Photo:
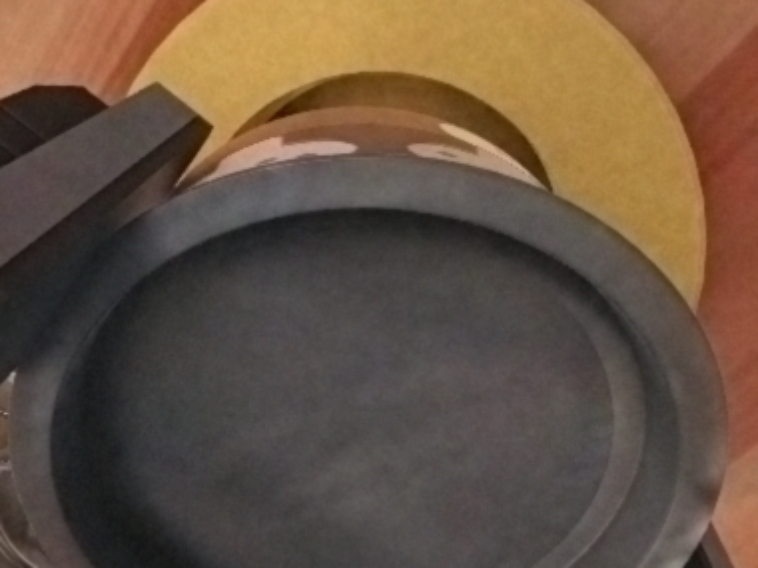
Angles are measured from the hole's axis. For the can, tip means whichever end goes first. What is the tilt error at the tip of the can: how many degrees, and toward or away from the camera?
6° toward the camera

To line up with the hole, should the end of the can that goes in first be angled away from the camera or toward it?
away

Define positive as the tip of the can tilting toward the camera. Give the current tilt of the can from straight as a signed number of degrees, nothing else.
6

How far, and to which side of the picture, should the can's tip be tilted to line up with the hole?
12° to the right

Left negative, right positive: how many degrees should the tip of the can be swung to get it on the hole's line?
12°

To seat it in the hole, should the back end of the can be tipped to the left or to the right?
left

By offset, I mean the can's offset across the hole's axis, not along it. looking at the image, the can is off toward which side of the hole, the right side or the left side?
the right side

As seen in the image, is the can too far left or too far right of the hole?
Too far right

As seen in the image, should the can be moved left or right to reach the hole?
Left

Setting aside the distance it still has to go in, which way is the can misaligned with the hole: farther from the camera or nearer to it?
Farther

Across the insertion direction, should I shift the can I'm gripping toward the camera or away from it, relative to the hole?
I should shift it toward the camera.

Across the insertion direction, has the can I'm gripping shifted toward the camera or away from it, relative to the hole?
It has shifted away from the camera.
